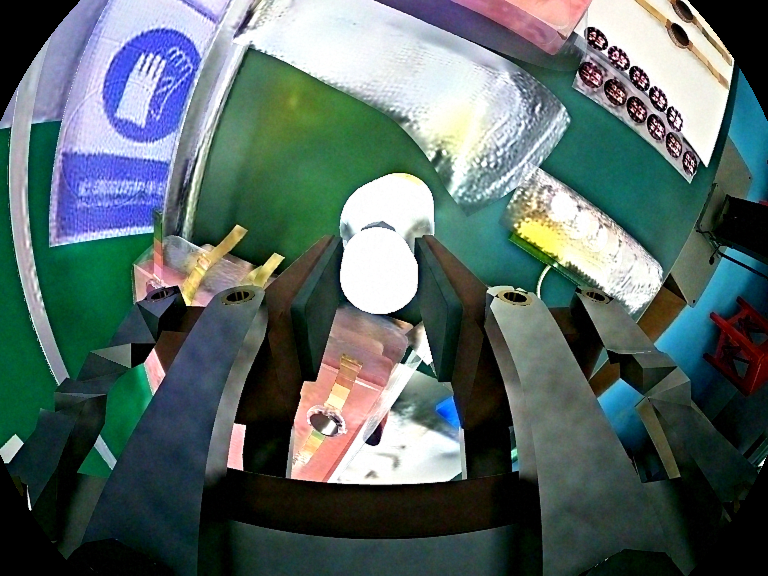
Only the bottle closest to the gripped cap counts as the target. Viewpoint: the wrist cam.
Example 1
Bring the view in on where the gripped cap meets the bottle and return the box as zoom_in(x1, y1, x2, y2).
zoom_in(300, 170, 460, 330)
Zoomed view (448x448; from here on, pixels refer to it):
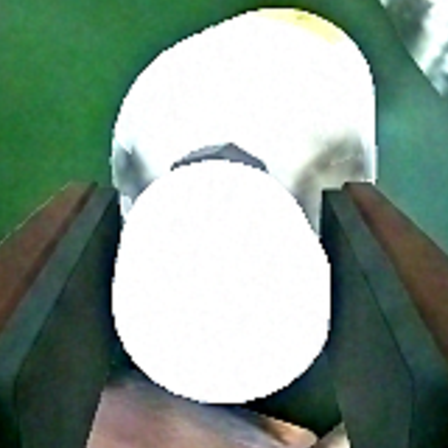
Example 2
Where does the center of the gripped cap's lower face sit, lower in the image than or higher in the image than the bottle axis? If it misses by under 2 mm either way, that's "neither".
higher
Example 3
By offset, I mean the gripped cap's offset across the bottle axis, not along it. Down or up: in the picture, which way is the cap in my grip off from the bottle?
up
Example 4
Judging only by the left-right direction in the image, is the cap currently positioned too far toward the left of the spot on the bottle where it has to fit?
No
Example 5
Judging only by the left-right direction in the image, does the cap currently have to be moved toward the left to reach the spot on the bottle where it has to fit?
Yes
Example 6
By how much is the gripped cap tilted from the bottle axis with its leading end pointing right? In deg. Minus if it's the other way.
-14
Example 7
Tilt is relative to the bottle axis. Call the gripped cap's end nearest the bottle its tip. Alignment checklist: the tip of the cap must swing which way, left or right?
right
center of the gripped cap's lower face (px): [216, 256]
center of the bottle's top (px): [207, 207]
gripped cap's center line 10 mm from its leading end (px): [216, 279]
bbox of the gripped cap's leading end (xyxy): [120, 161, 313, 345]
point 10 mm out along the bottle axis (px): [194, 219]
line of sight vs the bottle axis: 20°
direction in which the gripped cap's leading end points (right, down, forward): [-0.02, -0.39, 0.92]
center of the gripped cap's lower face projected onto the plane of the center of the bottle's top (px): [277, 183]
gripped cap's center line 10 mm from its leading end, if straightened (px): [198, 278]
